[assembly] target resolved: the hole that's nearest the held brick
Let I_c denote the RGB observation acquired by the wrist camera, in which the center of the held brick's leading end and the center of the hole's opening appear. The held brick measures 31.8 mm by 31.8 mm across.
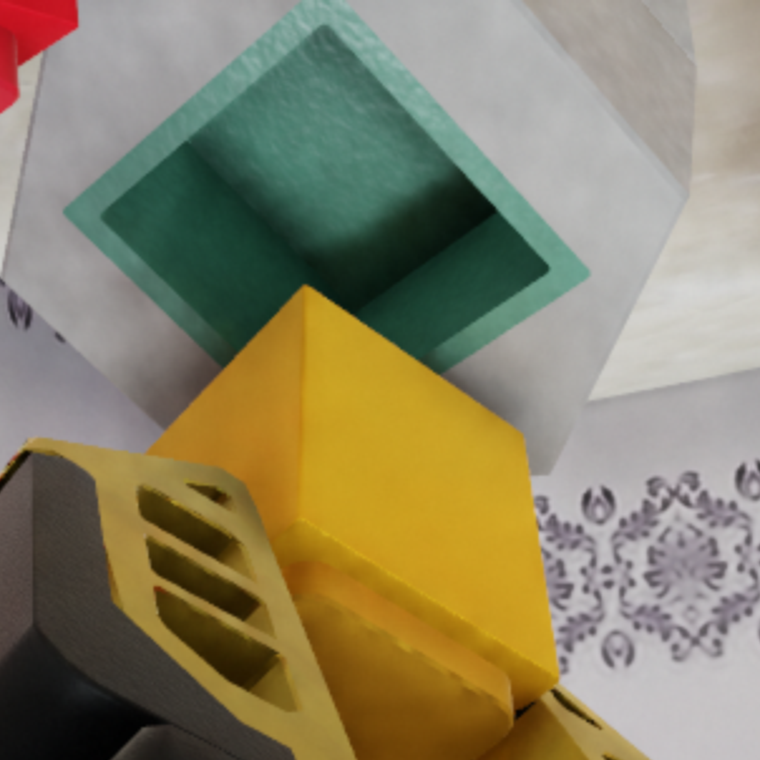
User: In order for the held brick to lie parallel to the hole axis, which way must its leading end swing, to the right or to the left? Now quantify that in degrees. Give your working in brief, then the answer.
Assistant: Leading end at (326, 450)
30 mm back along its center line: (325, 635)
If it were straight, that would be at (267, 629)
The difference has a component of 56.6 px to the right
At about 10.07 px/mm, that's 56.6 / 10.07 = 5.6 mm
Its back end leans asin(5.6 / 30) = 11° that way, so its leading end points to the left
Final answer: right, 11°
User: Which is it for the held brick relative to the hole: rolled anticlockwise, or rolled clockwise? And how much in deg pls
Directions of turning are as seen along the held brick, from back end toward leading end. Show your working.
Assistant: Across its leading end, its midline runs from (214, 377) to (432, 518)
Matched to the hole, that would run from (226, 367) to (420, 527)
So it's rolled about 7° anticlockwise
Final answer: anticlockwise, 7°
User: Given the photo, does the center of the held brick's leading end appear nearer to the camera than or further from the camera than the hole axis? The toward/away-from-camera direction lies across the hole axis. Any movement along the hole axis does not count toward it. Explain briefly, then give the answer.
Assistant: Leading end at (326, 450), hole at (319, 242)
Gap along the axis ≈ 7.1 mm
Pushed straight in, it lands at (338, 413)
Its miss has a component of 154.8 px further from the camera
Scale that way ≈ 7.31 px/mm
Offset = 154.8 / 7.31 = 21.2 mm
Final answer: further
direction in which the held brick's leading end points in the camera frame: [0.02, -0.61, 0.79]
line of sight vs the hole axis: 32°
